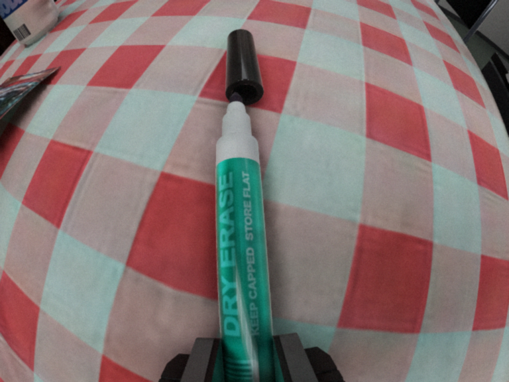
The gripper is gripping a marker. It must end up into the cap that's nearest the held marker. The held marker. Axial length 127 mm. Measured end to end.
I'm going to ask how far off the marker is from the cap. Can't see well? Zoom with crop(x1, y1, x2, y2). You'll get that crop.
crop(180, 50, 280, 150)
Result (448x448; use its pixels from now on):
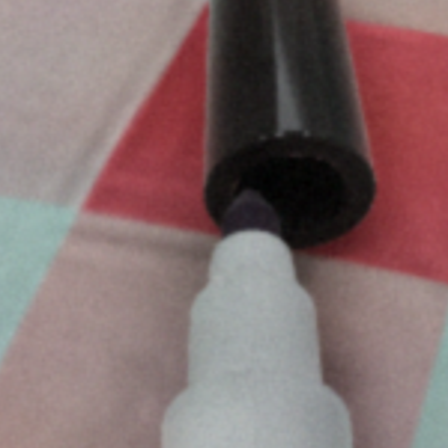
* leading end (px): (249, 193)
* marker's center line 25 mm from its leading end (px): (255, 408)
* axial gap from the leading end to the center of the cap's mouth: 1.0 mm
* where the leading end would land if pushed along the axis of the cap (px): (249, 186)
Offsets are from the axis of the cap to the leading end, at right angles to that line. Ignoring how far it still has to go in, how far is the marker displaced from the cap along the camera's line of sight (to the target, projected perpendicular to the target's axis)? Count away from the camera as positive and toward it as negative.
-1.9 mm
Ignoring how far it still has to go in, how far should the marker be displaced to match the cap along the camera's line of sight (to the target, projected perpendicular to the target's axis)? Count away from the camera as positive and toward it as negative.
+1.9 mm
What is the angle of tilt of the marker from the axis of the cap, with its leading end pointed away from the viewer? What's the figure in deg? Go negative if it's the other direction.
2.5
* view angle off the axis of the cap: 46.2°
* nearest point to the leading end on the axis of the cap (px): (290, 204)
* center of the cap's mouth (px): (290, 197)
